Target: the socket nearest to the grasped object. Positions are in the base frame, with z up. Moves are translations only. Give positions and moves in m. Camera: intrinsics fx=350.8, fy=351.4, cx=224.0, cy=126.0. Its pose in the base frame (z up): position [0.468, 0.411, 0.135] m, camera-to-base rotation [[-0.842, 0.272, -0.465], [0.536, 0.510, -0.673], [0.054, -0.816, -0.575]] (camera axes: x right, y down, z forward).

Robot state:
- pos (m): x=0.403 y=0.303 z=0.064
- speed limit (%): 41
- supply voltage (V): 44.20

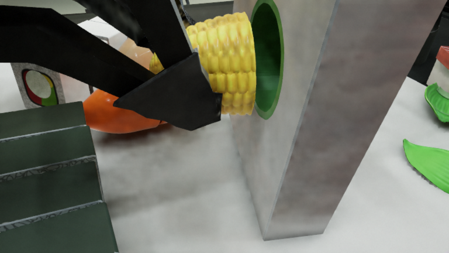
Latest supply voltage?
44.20 V
